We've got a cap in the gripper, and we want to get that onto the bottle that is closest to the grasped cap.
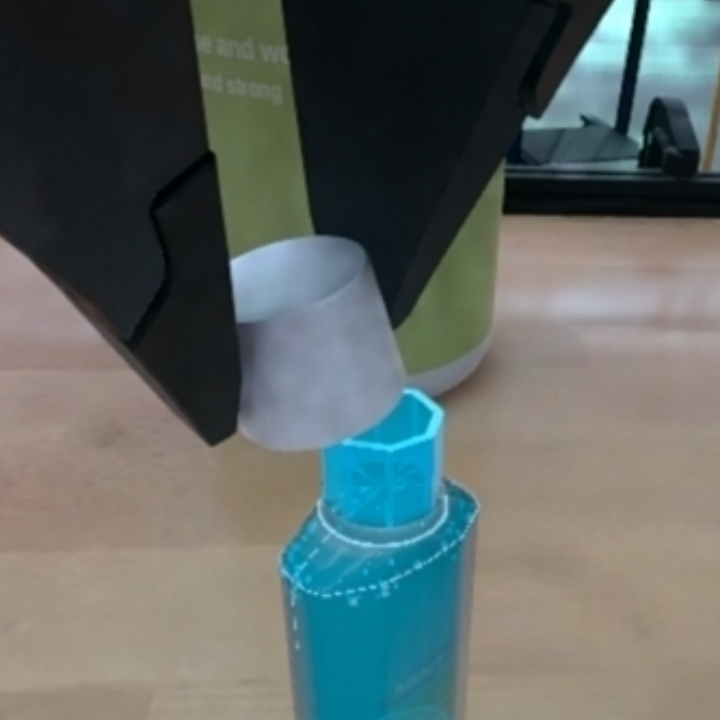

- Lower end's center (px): (322, 398)
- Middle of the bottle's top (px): (382, 415)
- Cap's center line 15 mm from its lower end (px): (287, 298)
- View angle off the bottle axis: 57.3°
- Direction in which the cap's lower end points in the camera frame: [0.19, 0.77, 0.62]
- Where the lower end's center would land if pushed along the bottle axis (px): (325, 443)

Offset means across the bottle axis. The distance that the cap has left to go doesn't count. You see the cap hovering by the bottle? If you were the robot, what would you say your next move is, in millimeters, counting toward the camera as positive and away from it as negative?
-7 mm

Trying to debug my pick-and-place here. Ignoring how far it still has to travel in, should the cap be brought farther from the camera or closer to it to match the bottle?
Farther

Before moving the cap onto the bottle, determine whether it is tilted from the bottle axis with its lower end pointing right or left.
Right

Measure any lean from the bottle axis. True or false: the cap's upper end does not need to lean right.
false
